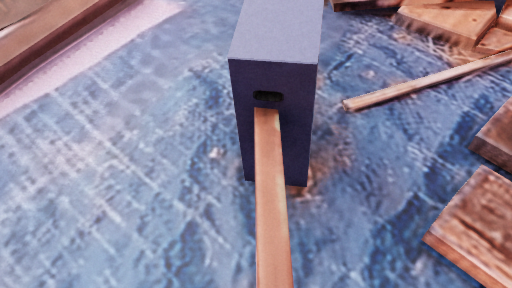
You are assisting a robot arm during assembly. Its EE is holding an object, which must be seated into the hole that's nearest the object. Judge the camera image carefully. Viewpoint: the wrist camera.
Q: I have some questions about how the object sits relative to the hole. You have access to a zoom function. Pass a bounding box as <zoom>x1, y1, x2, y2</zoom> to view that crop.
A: <zoom>220, 90, 330, 200</zoom>
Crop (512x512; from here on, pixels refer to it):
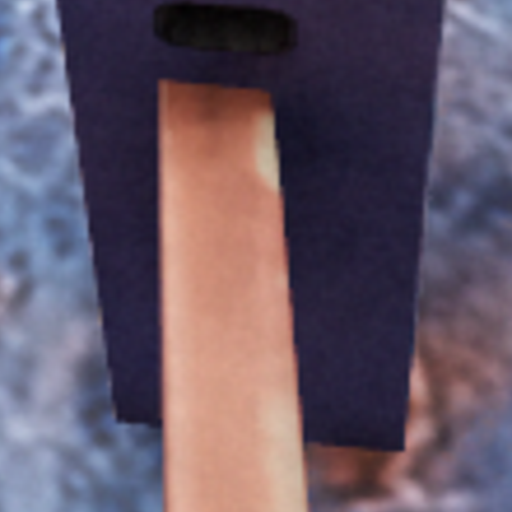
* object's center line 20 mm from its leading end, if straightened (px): (181, 259)
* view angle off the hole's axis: 46°
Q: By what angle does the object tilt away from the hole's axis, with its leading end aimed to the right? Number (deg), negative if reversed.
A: -9
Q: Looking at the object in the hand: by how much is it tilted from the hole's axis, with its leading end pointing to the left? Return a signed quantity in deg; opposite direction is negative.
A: 9
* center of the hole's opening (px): (224, 28)
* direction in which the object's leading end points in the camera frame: [-0.01, -0.76, 0.65]
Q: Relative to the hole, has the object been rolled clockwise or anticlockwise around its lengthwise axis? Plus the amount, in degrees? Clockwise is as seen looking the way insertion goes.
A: 12° clockwise
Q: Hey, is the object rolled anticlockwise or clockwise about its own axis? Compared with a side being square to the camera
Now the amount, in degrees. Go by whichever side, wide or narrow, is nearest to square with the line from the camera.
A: 12° clockwise
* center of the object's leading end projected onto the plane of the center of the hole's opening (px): (217, 72)
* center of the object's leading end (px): (214, 88)
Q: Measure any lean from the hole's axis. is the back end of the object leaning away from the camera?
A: no
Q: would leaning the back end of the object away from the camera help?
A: yes
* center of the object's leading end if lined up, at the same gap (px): (220, 44)
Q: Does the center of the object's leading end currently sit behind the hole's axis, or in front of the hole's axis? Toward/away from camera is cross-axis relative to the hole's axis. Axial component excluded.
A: behind
